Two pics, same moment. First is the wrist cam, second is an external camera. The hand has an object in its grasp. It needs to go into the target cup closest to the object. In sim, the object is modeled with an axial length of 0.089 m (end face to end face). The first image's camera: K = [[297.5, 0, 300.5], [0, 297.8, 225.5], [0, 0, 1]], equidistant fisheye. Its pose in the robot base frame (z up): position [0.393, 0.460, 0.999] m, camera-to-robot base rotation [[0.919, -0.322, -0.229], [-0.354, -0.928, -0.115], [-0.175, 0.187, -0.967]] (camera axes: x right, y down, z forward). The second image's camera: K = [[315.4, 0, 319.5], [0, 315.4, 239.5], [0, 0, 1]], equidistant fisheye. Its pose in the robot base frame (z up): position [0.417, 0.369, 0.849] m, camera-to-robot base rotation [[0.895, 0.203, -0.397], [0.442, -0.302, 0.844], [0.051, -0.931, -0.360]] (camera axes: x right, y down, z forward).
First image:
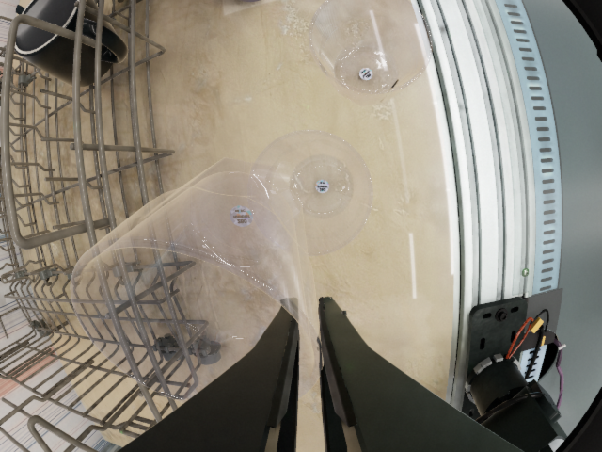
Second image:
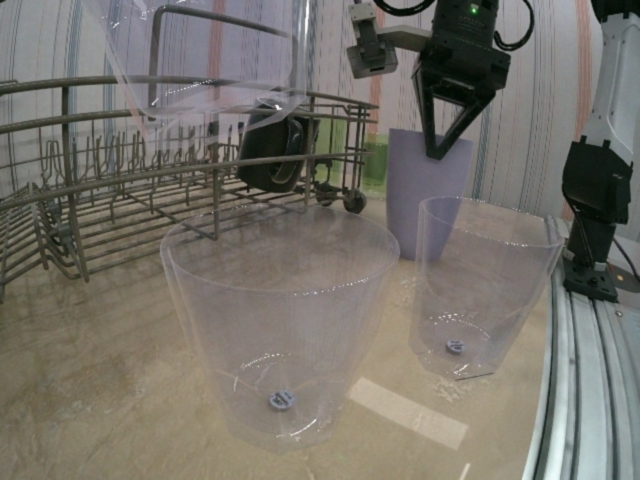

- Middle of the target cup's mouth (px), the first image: (308, 193)
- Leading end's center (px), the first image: (242, 213)
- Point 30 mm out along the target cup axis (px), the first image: (299, 198)
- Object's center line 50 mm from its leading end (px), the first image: (216, 273)
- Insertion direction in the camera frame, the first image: [0.18, -0.19, 0.97]
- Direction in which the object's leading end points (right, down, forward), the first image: [0.04, -0.51, 0.86]
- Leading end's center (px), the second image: (222, 115)
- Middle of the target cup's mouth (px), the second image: (279, 232)
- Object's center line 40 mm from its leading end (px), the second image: (200, 14)
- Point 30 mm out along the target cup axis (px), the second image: (281, 145)
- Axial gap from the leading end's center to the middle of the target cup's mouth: 40 mm
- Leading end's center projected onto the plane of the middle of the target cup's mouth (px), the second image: (224, 216)
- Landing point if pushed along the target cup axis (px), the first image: (264, 204)
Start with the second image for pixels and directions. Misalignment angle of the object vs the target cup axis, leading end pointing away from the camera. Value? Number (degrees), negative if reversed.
16
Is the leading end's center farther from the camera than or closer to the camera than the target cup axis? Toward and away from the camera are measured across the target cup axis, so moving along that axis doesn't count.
Farther
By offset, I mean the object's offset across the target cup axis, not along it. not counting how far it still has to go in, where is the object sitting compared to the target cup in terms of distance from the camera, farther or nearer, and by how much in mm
farther, 21 mm
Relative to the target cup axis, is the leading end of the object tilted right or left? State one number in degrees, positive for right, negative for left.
13
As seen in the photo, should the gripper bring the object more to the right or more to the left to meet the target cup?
It should bring it more to the right.
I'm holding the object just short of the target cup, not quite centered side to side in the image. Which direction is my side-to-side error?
Leftward.
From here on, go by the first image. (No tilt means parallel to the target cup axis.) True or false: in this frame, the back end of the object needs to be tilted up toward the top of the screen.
True
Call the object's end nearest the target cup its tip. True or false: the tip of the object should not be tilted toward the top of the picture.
True
